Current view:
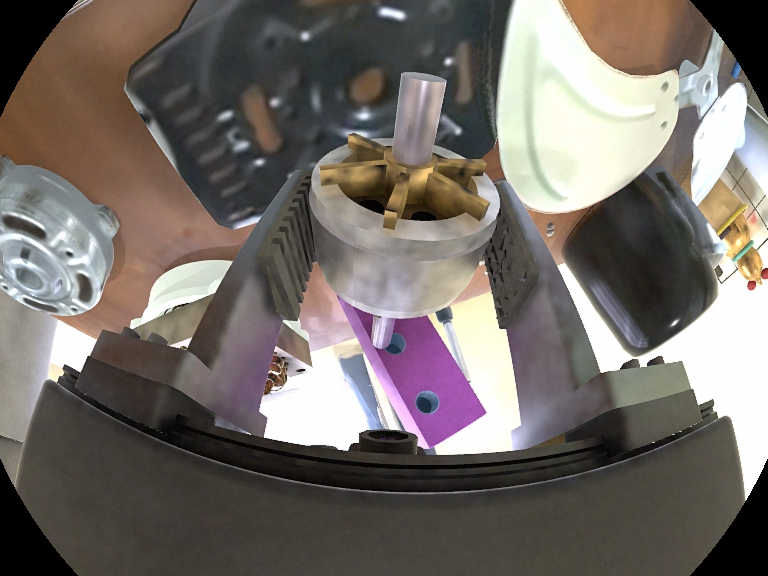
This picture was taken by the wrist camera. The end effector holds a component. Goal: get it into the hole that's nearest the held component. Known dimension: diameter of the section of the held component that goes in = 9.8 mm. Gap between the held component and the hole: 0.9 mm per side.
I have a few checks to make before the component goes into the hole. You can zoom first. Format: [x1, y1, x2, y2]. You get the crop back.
[320, 300, 420, 400]
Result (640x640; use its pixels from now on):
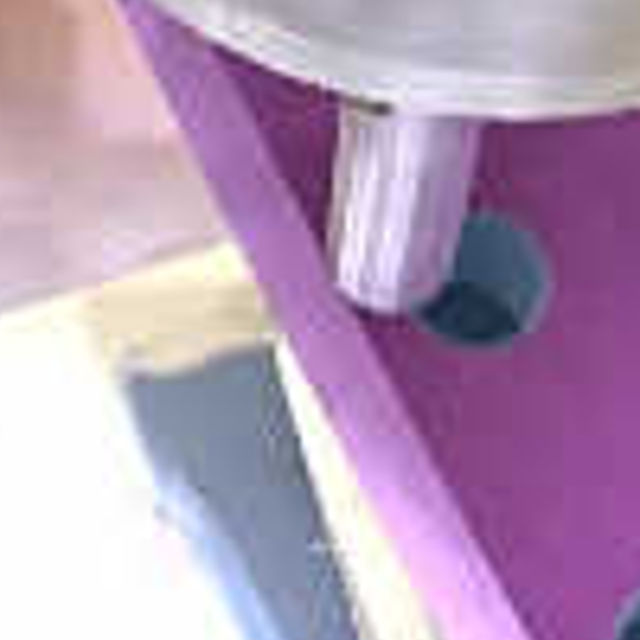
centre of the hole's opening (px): [475, 280]
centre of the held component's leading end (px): [389, 255]
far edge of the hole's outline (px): [487, 216]
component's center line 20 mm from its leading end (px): [411, 127]
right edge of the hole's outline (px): [544, 293]
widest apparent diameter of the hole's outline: 140 px
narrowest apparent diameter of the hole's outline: 127 px
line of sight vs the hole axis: 21°
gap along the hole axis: 9.2 mm
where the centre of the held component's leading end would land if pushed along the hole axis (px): [383, 295]
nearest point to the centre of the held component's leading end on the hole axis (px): [486, 240]
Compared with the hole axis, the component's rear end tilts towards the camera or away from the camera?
away
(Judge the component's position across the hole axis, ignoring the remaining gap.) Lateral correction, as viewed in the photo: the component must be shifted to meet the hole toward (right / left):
Right
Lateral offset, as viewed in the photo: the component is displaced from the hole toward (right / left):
Left
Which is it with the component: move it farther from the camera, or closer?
Move it farther from the camera, 3.0 mm.
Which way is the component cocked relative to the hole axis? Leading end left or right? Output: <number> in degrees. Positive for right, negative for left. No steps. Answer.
0
